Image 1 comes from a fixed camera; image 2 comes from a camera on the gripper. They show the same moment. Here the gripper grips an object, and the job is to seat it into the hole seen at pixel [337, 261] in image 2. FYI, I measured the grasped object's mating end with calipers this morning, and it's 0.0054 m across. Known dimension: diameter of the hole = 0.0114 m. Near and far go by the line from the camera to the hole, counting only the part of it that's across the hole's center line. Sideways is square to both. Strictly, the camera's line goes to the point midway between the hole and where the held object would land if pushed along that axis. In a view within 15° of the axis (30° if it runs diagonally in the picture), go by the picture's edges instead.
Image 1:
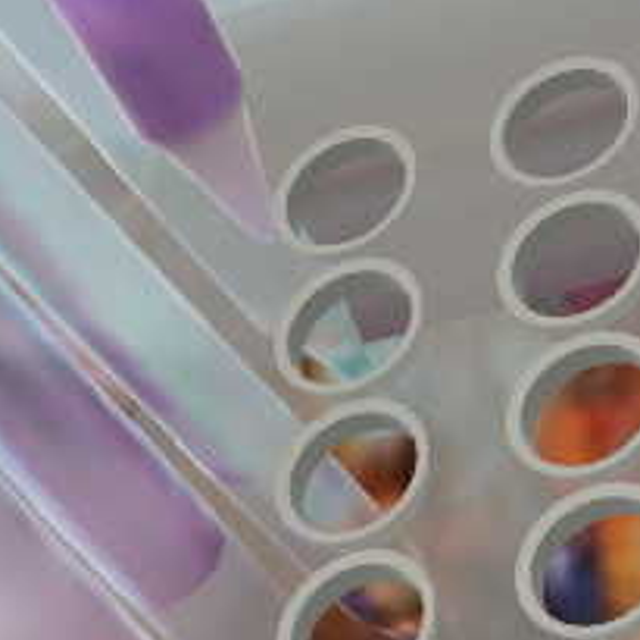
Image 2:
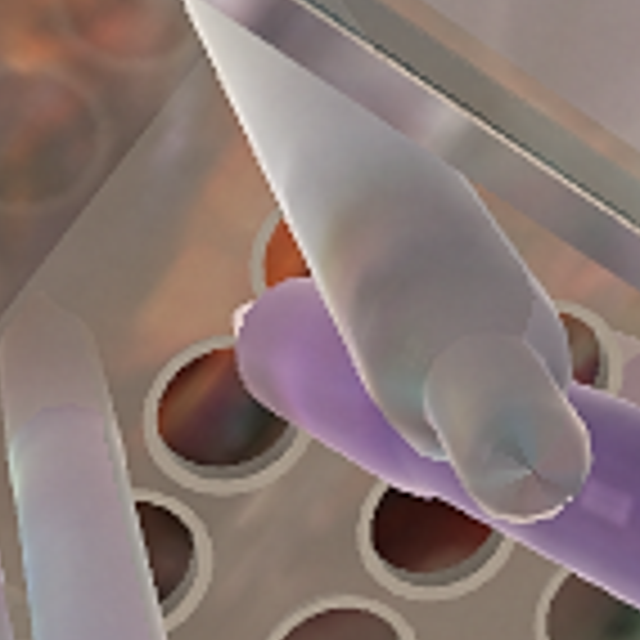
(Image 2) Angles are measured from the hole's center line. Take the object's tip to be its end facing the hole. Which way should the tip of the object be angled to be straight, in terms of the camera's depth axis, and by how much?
Toward the camera, 8°
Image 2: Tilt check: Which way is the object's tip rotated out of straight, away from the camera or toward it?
The tip is rotated 8° away from the camera.
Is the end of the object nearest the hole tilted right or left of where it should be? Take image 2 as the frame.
left
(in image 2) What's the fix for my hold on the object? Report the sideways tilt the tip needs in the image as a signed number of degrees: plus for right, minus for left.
12°
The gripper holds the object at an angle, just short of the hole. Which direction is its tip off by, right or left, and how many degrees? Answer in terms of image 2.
Left, 12 degrees
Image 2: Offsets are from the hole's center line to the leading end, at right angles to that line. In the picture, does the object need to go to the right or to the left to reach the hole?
It needs to go to the right.
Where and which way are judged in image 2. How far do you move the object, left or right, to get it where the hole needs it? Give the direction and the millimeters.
8.5 mm right
